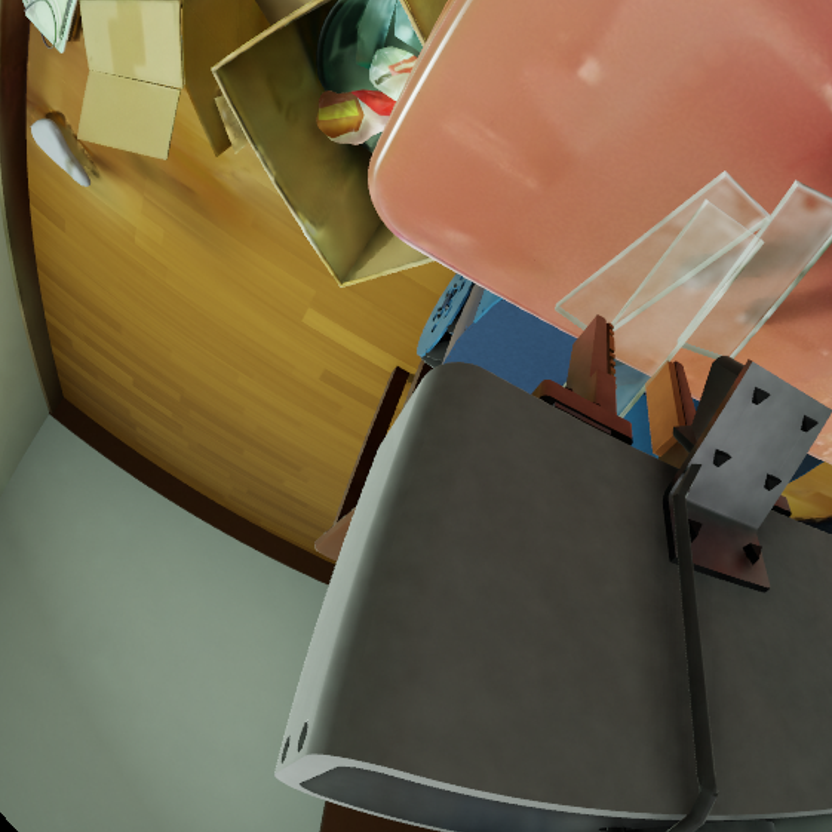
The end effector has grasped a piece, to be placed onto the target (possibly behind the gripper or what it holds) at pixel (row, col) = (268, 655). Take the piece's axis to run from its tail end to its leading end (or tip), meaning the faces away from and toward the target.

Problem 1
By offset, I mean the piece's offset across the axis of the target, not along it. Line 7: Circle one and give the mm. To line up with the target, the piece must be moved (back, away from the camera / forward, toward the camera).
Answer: Forward, toward the camera, 8 mm
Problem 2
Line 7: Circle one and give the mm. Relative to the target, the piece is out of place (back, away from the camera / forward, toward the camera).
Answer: Back, away from the camera, 8 mm
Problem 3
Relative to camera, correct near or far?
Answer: Near
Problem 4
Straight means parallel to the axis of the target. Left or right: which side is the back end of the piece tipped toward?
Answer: Right
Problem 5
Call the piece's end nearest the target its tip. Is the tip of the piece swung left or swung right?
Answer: It's swung left.
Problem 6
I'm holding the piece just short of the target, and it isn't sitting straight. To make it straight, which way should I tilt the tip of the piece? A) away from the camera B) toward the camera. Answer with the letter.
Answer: B
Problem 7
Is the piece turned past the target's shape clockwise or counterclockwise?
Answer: counterclockwise
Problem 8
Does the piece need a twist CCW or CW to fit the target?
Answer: It needs a 7° twist CW.
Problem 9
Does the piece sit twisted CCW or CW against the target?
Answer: It sits twisted 7° CCW.
